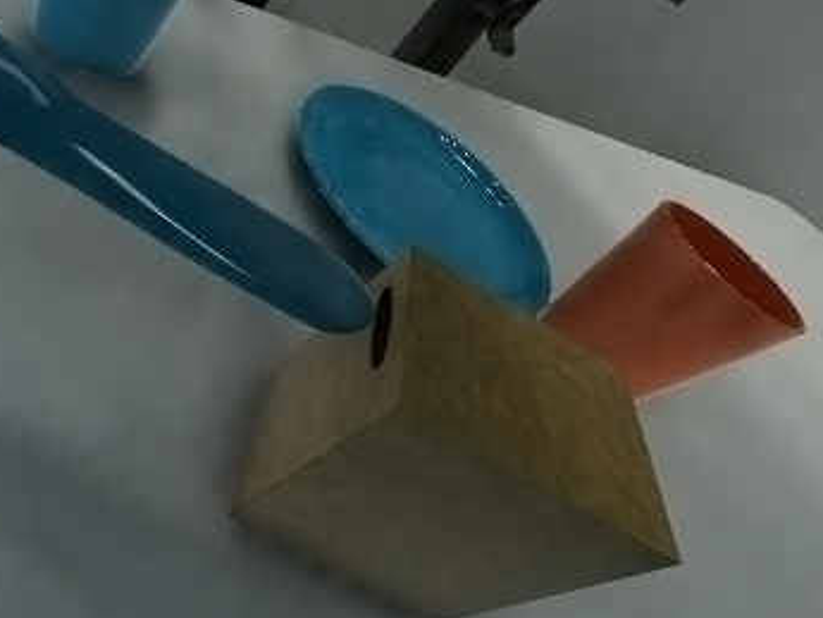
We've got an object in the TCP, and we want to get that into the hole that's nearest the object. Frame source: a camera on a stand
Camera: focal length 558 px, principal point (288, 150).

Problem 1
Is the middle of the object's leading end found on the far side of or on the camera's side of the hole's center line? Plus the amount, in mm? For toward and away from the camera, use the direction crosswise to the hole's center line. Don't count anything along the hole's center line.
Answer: Camera's side, 3.1 mm

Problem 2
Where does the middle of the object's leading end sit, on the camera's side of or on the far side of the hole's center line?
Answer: Camera's side

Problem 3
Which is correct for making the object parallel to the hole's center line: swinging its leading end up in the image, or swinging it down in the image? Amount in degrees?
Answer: 0 deg

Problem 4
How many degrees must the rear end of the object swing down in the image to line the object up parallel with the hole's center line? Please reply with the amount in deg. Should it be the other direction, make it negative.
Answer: 0

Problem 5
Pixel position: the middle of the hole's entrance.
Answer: (382, 325)

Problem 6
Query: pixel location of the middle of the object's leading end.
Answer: (371, 316)

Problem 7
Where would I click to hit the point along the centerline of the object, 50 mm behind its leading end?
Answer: (32, 116)

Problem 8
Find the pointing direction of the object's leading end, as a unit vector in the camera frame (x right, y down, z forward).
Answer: [0.84, 0.52, 0.11]

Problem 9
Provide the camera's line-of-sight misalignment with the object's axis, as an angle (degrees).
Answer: 68 deg

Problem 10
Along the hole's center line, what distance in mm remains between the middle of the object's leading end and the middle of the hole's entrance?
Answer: 3.2 mm

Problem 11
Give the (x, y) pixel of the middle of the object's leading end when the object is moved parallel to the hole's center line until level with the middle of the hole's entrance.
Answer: (391, 328)

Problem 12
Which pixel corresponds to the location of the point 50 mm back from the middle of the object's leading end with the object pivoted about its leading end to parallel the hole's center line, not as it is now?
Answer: (30, 117)
